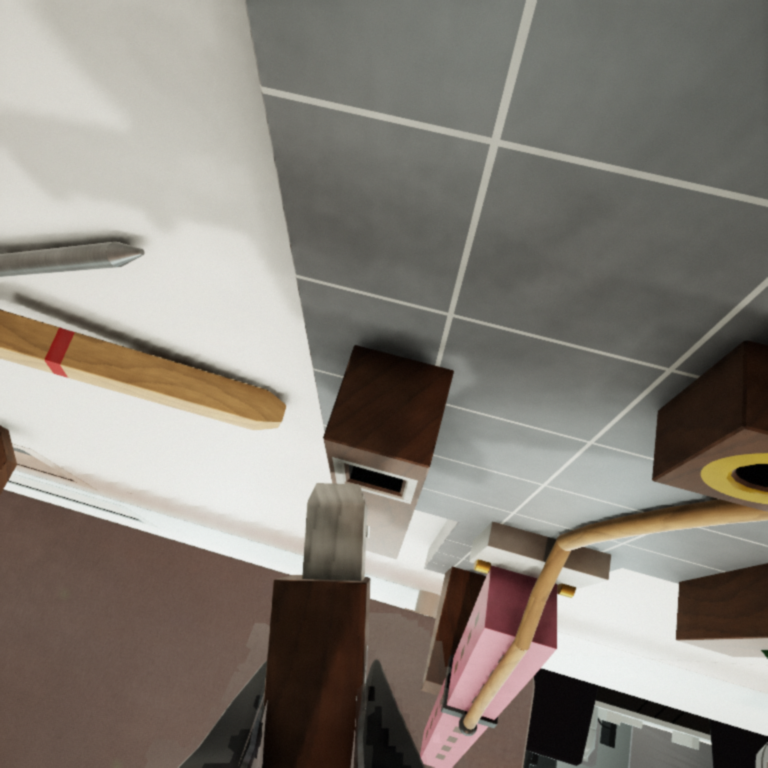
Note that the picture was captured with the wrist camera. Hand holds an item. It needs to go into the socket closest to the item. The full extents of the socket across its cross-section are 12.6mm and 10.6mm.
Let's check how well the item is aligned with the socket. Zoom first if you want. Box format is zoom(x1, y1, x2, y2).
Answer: zoom(180, 428, 520, 768)
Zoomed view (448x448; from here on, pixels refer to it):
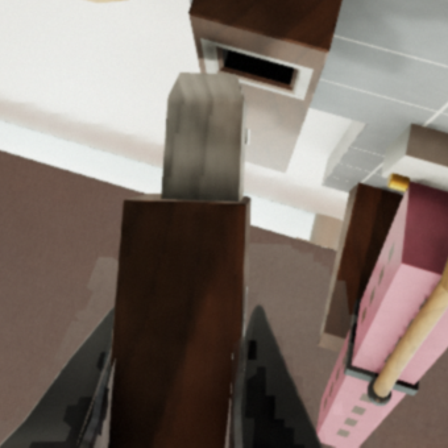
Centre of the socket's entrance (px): [255, 71]
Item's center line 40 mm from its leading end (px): [193, 400]
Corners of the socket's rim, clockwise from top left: [216, 47], [297, 69], [291, 92], [219, 72]
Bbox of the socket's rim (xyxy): [216, 47, 297, 92]
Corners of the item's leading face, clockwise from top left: [175, 71], [239, 73], [242, 81], [184, 79]
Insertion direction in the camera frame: [0.27, -0.87, 0.41]
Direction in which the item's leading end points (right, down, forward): [0.03, -0.96, 0.28]
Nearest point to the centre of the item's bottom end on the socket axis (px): [249, 92]

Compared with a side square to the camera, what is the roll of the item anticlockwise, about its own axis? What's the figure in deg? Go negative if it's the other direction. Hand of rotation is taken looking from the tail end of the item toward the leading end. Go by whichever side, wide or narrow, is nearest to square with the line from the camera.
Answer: 5

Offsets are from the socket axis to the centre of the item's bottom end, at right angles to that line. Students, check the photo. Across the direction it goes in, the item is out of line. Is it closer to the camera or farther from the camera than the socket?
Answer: Closer

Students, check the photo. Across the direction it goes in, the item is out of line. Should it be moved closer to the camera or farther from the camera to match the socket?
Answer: Farther

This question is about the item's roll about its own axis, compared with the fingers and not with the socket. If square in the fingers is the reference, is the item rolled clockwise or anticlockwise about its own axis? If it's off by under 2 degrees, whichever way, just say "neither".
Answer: neither

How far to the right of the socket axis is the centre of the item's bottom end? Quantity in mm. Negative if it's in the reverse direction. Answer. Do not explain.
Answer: -5.9

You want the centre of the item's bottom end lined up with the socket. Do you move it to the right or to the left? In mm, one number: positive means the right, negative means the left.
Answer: 5.9

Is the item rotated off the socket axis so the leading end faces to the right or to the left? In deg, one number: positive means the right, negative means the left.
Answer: -14

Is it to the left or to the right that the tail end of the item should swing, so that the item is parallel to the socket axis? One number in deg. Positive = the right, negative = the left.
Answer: -14

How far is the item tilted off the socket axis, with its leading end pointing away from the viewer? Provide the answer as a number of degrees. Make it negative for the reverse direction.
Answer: -7
